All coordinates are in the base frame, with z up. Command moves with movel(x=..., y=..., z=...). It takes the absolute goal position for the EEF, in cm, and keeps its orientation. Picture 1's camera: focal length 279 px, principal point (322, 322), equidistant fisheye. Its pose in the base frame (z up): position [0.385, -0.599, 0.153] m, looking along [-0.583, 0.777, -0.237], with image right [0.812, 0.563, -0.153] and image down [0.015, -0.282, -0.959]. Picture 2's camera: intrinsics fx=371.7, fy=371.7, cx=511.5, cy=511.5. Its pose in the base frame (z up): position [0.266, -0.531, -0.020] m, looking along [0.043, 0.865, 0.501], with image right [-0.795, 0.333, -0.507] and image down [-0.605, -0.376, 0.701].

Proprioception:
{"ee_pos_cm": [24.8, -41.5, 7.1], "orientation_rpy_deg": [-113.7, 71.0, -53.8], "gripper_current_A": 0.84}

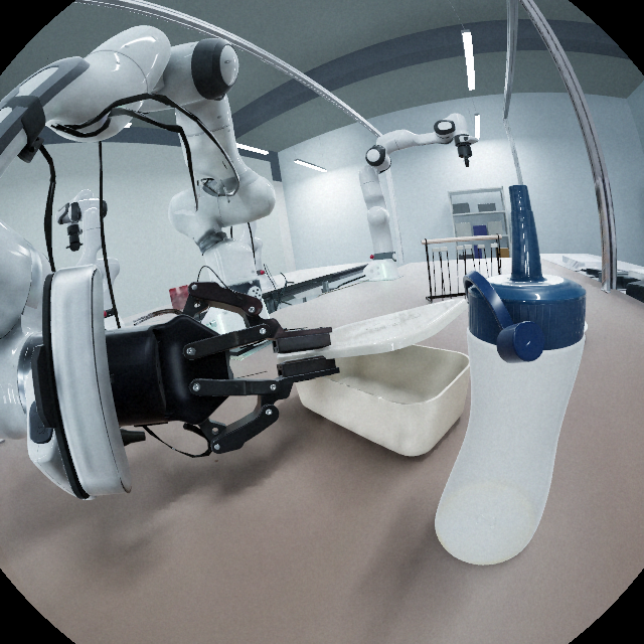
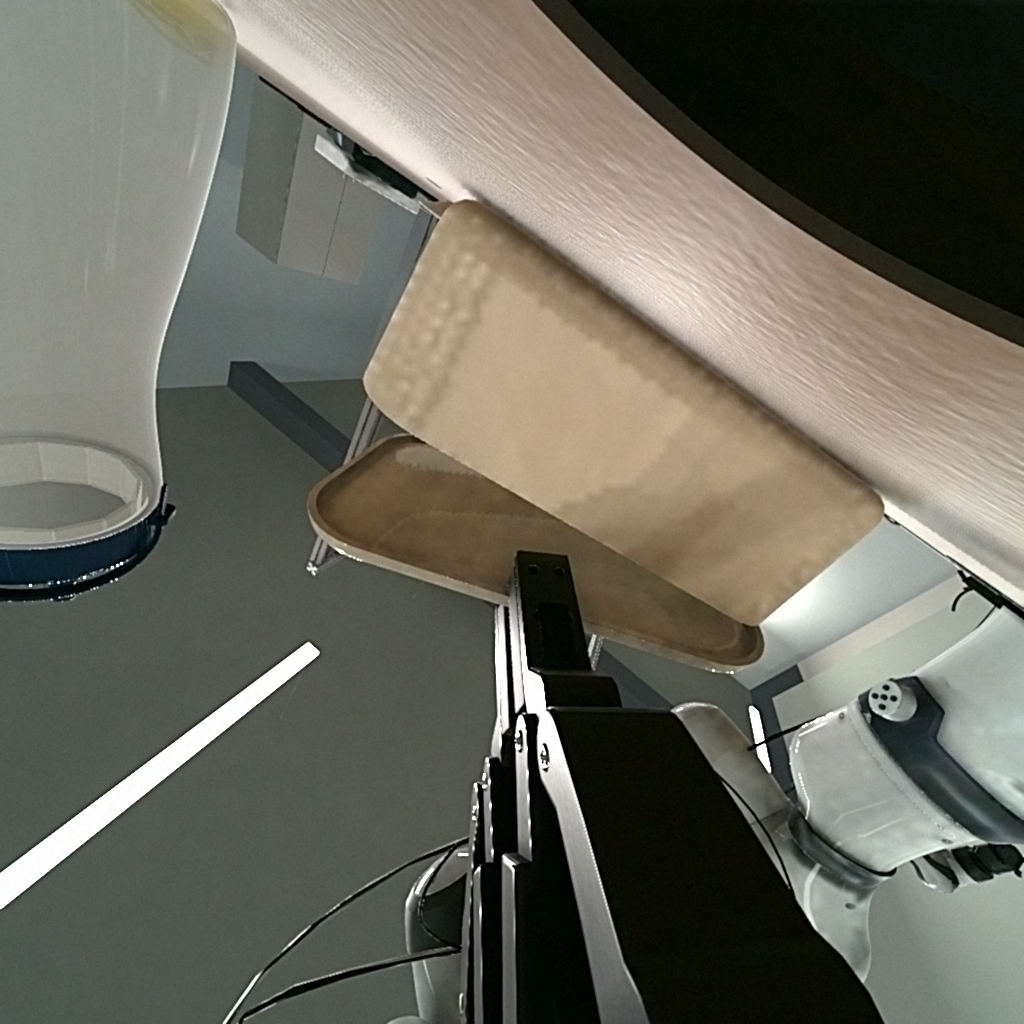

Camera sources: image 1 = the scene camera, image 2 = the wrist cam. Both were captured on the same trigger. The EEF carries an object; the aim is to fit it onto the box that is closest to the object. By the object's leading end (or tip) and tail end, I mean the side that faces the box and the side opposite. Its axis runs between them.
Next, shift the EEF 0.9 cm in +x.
movel(x=25.7, y=-41.5, z=7.1)

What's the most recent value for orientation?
[-113.7, 71.0, -53.8]
